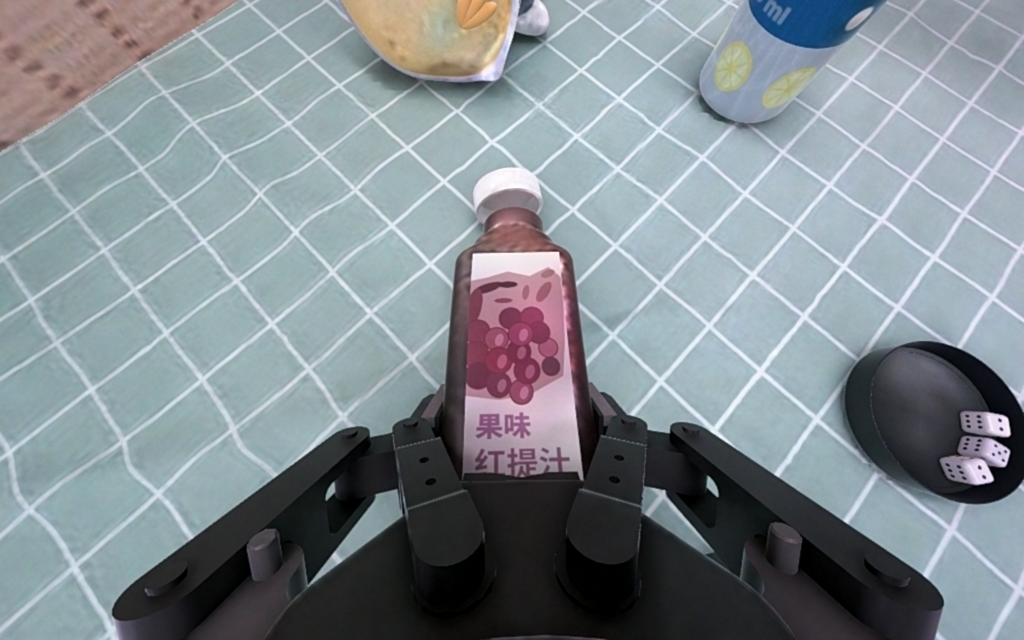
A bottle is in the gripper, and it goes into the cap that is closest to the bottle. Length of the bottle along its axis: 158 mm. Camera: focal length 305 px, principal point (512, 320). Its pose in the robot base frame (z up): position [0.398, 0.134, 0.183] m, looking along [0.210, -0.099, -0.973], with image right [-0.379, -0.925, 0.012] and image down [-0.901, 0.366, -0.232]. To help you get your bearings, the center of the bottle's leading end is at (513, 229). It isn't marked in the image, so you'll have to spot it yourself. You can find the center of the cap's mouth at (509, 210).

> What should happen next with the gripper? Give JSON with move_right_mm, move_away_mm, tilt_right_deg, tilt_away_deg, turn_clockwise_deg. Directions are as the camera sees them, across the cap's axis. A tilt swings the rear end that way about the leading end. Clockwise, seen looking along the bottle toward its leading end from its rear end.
{"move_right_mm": -0.3, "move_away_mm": -3.0, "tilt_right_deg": 6, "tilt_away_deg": 15, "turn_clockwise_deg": 0}
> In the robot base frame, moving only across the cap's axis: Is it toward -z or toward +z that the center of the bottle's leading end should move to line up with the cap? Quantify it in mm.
+z, 3.0 mm
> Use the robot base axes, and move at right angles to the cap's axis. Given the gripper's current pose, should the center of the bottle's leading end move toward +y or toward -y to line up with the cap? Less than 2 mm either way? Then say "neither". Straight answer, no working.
neither
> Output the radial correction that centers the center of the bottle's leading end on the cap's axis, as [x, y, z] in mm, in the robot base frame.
[0.1, 0.6, 3.0]
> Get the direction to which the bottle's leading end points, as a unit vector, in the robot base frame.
[0.90, -0.35, -0.24]
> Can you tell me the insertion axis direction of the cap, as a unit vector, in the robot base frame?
[0.97, -0.23, 0.00]
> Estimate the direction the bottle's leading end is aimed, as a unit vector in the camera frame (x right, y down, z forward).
[-0.02, -0.89, 0.46]
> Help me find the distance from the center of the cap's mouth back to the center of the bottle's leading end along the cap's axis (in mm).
11.6 mm
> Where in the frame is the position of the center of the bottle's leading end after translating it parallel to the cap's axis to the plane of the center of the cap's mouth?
(510, 213)
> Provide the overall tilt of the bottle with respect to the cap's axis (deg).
16°
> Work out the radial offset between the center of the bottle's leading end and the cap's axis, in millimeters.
3.0 mm
